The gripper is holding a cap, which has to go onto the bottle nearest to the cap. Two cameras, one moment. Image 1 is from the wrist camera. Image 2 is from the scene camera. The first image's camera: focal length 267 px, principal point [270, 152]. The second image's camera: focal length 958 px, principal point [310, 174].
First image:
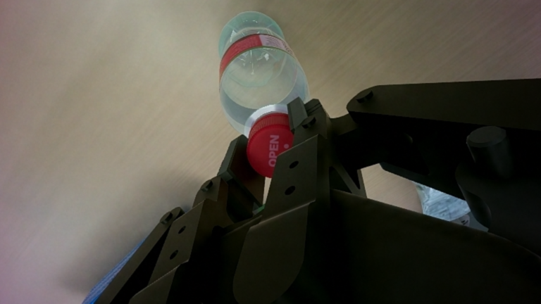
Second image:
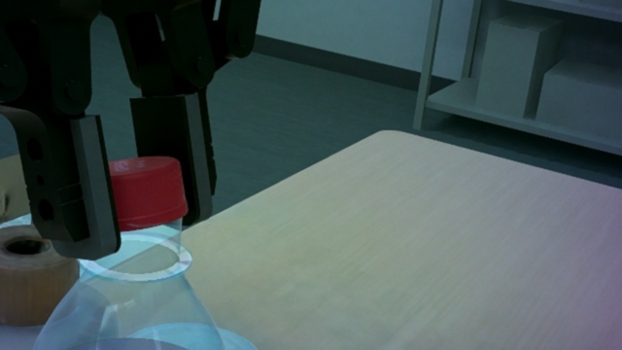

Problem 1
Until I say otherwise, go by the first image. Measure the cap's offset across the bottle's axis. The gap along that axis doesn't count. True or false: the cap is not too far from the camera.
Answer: True
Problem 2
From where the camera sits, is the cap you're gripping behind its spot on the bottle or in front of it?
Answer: In front
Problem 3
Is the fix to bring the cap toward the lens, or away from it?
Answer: Away from the lens, 1.6 mm.
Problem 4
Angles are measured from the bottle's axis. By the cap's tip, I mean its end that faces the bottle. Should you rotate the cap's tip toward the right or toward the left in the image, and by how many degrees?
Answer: Toward the left, 6.3°
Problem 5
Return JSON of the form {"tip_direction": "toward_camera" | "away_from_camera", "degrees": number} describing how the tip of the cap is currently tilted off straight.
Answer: {"tip_direction": "away_from_camera", "degrees": 14.2}
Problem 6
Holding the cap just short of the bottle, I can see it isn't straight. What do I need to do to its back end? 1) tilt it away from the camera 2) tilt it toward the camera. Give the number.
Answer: 1
